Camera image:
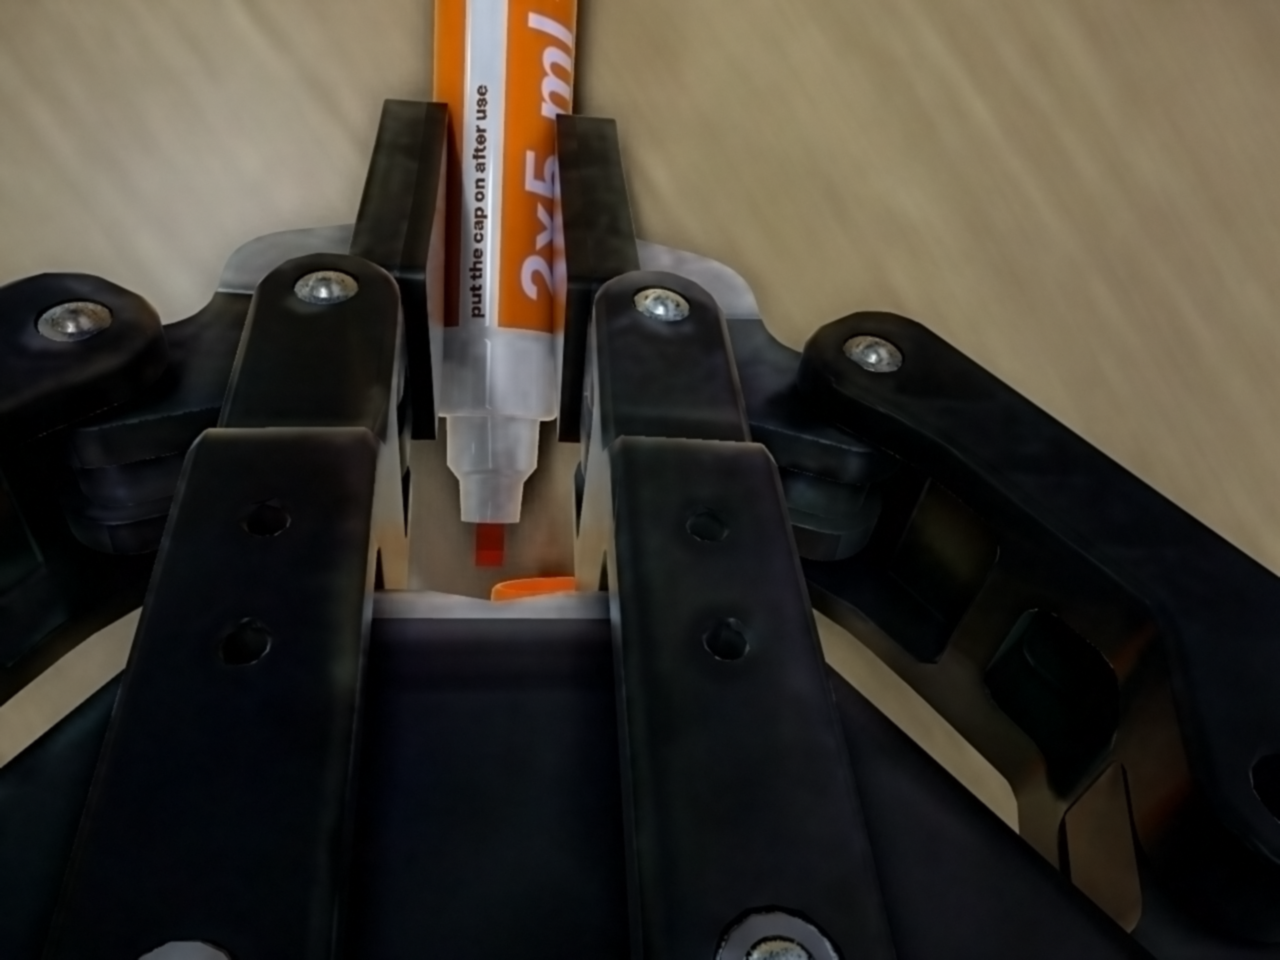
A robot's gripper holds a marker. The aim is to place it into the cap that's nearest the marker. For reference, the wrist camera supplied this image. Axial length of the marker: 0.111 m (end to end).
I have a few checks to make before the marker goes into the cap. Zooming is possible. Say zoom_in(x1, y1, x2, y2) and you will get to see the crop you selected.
zoom_in(300, 350, 650, 700)
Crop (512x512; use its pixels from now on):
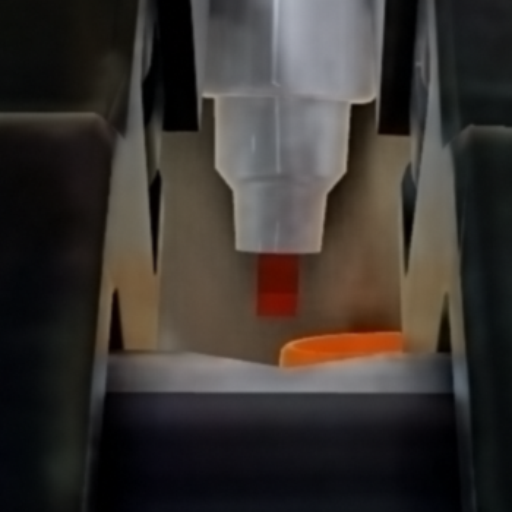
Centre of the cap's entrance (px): (367, 343)
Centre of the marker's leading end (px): (276, 318)
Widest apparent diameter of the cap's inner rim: 148 px
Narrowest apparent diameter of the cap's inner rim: 19 px
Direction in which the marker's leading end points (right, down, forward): [-0.04, 1.00, 0.02]
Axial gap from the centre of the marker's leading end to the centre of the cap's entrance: 2.3 mm
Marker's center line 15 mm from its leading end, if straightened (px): (272, 146)
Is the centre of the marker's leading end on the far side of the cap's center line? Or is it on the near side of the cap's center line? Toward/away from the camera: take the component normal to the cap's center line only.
Far side
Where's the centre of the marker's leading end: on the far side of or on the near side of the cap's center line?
Far side
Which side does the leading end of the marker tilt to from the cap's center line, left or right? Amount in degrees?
3 degrees left
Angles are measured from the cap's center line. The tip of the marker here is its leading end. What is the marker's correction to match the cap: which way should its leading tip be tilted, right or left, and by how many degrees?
Right, 3 degrees
